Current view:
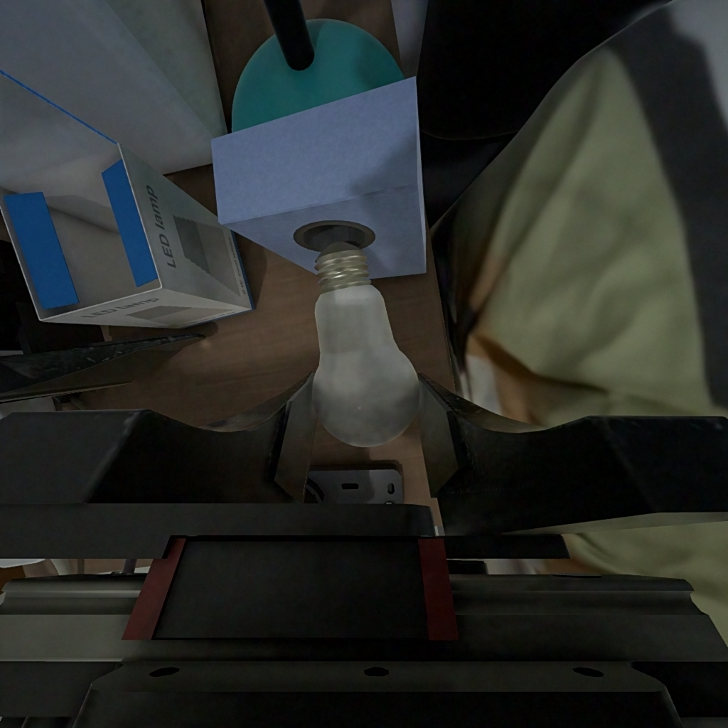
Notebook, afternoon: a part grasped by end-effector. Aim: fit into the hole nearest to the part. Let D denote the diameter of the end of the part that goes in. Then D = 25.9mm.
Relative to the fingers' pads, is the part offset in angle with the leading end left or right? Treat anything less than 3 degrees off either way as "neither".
left

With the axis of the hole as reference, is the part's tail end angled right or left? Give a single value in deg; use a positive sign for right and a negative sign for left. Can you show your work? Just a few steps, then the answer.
Leading end at (337, 244)
50 mm back along its center line: (357, 346)
If it were straight, that would be at (342, 349)
The difference has a component of 15.0 px right
At about 1.97 px/mm, that's 15.0 / 1.97 = 7.6 mm
Its tail end leans asin(7.6 / 50) = 9° that way, so its leading end points left
So: +9

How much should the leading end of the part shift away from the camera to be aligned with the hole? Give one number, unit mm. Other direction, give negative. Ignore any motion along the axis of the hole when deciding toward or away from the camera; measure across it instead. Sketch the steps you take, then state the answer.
Leading end at (337, 244), hole at (335, 239)
Gap along the axis ≈ 1.8 mm
Pushed straight in, it lands at (337, 240)
Its miss has a component of 1.3 px away from the camera
Scale that way ≈ 0.83 px/mm
Offset = 1.3 / 0.83 = 1.6 mm
So: -1.6

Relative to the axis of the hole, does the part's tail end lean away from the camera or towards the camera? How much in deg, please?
away, 6 degrees

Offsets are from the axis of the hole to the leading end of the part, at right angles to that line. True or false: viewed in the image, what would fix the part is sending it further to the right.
False

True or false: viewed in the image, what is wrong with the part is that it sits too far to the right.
True

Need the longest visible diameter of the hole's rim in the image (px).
66 px

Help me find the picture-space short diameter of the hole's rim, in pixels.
26 px

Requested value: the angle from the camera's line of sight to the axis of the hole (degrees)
69 degrees

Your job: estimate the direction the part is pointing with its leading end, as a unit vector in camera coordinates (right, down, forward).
[-0.18, -0.96, -0.21]
